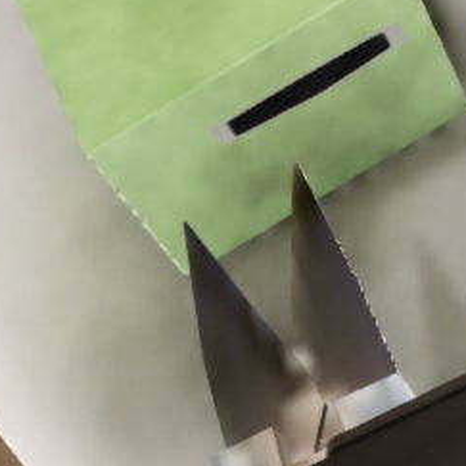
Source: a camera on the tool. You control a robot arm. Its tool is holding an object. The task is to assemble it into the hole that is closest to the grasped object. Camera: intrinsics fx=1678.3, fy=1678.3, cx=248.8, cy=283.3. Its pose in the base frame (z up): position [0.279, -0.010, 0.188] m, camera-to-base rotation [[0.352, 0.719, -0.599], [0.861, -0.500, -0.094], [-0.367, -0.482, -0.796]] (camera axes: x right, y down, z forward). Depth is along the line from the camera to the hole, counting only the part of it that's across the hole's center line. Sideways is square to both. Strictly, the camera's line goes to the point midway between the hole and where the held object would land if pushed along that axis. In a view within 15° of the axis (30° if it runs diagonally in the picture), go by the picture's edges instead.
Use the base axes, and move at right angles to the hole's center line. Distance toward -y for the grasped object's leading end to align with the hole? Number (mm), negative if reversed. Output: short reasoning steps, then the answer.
Move to the right ≈ 14.6 mm, along [-0.01, 1.00, -0.04]
Move further from the camera ≈ -1.2 mm, along [0.00, -0.04, -1.00]
y: 14.6 × 1.0 + -1.2 × -0.04 = 14.6 mm
=> -14.6
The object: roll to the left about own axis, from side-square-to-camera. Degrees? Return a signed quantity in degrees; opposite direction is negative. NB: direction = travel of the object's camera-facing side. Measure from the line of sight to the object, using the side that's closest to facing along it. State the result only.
12
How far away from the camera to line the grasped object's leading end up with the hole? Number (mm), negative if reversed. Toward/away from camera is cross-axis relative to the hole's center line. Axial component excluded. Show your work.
Leading end at (240, 191), hole at (309, 86)
Gap along the axis ≈ 8.9 mm
Pushed straight in, it lands at (216, 145)
Its miss has a component of 6.2 px further from the camera
Scale that way ≈ 5.04 px/mm
Offset = 6.2 / 5.04 = 1.2 mm
=> -1.2
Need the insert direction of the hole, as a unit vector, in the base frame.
[-1.00, -0.01, 0.00]
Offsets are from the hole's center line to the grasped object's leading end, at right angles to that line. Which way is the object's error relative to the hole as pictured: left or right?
Left
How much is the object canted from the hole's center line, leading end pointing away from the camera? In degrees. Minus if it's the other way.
6
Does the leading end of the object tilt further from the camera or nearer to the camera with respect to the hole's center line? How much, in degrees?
6° further
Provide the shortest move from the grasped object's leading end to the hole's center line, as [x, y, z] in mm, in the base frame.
[-0.1, 14.6, 0.6]
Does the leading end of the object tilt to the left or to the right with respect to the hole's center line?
right
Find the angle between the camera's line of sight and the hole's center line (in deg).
48
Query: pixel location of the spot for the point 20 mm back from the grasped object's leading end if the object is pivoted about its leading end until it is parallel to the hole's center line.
(298, 302)
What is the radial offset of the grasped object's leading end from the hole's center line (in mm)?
14.6
